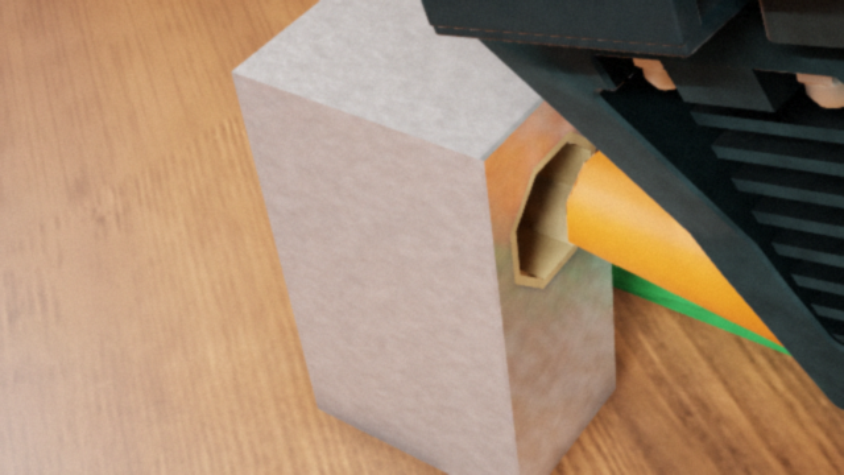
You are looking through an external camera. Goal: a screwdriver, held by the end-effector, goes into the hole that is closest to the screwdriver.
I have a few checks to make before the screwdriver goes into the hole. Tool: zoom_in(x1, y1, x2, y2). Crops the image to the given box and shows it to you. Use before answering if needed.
zoom_in(400, 30, 750, 380)
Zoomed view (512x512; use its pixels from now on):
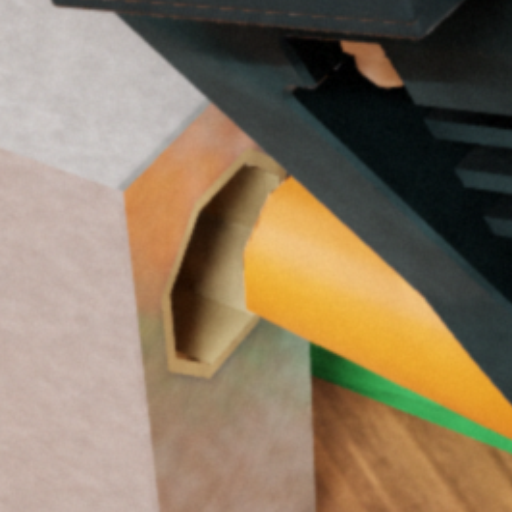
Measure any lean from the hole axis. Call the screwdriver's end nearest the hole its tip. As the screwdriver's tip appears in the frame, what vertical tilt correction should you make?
Tip tilted down
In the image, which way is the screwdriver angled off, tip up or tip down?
Tip up
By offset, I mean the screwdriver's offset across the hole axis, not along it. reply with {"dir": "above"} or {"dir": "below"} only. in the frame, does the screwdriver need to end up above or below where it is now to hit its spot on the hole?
{"dir": "below"}
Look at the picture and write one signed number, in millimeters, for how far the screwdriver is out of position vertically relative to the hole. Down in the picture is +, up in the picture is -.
-5 mm
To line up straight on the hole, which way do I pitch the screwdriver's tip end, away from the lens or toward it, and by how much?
Toward the lens, 3°
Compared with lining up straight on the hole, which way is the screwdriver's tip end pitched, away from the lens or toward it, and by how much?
Away from the lens, 3°
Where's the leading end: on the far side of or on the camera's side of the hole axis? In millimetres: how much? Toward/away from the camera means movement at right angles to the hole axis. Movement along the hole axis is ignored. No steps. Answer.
Far side, 8 mm
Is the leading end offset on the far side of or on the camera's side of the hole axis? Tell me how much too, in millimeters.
Far side, 8 mm
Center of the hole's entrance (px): (228, 265)
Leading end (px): (287, 235)
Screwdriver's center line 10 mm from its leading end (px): (363, 270)
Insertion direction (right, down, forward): [-0.80, -0.32, 0.50]
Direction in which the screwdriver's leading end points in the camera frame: [-0.75, -0.39, 0.54]
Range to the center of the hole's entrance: 21.4 cm
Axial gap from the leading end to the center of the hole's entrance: 2 mm
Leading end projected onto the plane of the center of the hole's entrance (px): (274, 230)
